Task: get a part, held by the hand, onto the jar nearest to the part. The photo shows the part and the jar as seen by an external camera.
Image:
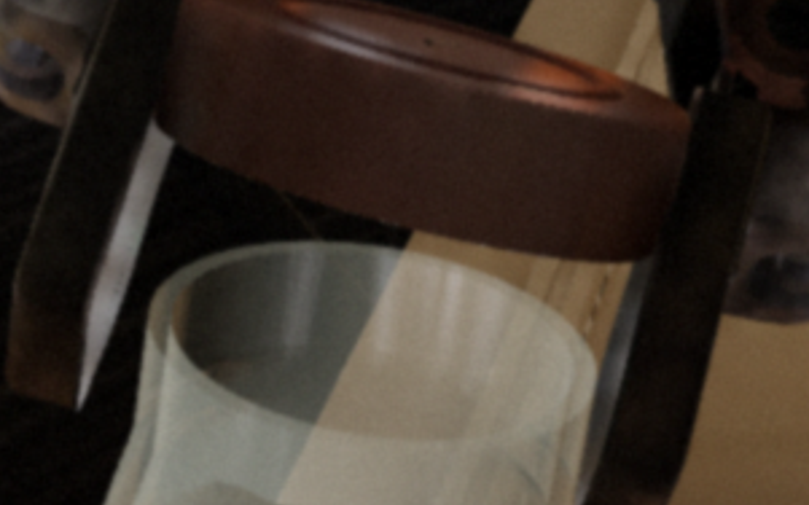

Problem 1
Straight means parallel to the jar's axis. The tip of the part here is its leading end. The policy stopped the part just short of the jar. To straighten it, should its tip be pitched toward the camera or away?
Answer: Its tip should be pitched away from the camera.
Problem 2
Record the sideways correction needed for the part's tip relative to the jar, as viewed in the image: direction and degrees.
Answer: Right, 6.1°
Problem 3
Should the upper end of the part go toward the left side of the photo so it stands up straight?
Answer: Yes
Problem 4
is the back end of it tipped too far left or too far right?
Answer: right
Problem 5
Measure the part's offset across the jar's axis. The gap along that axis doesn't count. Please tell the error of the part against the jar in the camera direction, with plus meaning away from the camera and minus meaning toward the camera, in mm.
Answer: +8 mm
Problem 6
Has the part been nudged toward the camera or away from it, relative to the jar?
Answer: Away from it
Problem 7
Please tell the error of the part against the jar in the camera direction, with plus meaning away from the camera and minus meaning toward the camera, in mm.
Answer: +8 mm
